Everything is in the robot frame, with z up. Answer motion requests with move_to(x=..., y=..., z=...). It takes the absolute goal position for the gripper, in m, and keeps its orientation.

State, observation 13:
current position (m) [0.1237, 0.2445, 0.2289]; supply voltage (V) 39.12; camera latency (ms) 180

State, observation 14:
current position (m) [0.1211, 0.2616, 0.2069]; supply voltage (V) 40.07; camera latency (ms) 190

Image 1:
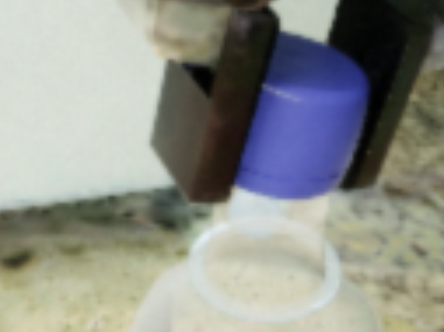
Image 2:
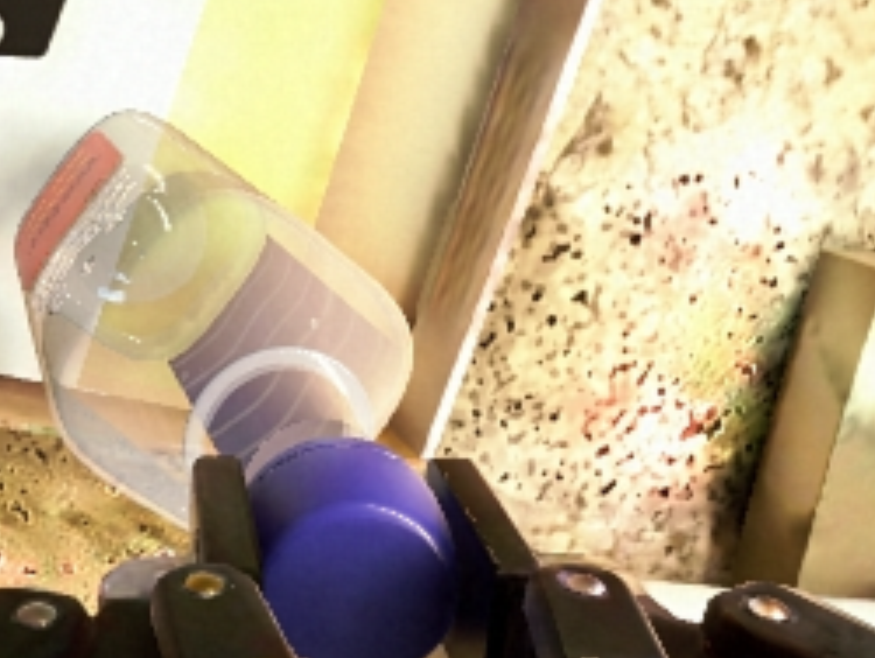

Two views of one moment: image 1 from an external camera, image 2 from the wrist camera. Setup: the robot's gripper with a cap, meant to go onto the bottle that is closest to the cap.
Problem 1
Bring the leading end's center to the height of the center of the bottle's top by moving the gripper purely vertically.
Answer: move_to(x=0.1211, y=0.2616, z=0.1985)
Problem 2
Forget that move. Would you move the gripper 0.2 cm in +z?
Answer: move_to(x=0.1211, y=0.2616, z=0.2089)
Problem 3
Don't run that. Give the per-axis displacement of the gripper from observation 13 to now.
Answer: [-0.0026, 0.0171, -0.0220]
